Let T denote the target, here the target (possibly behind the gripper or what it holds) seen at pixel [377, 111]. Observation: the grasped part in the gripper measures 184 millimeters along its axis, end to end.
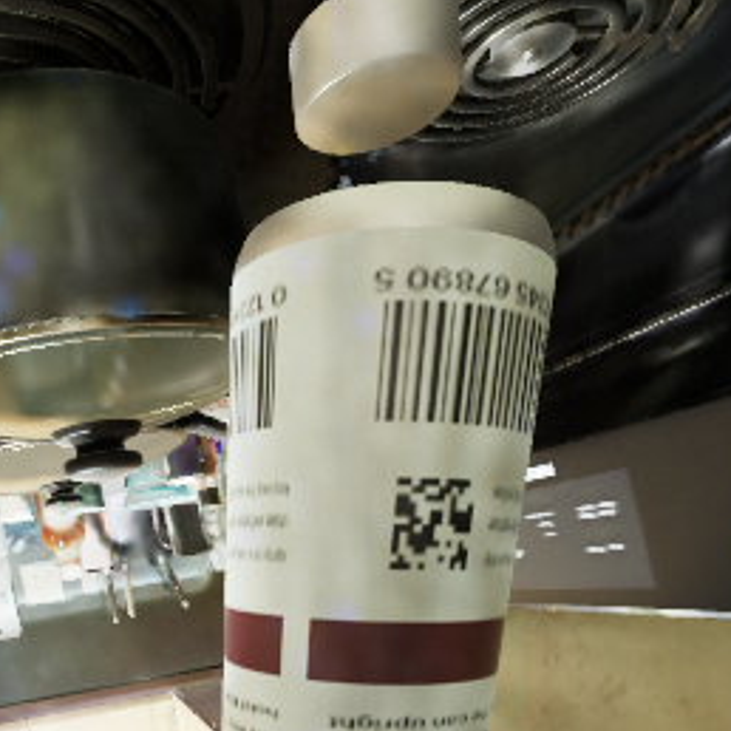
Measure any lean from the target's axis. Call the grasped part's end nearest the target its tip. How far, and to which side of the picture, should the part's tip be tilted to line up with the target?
10° to the left
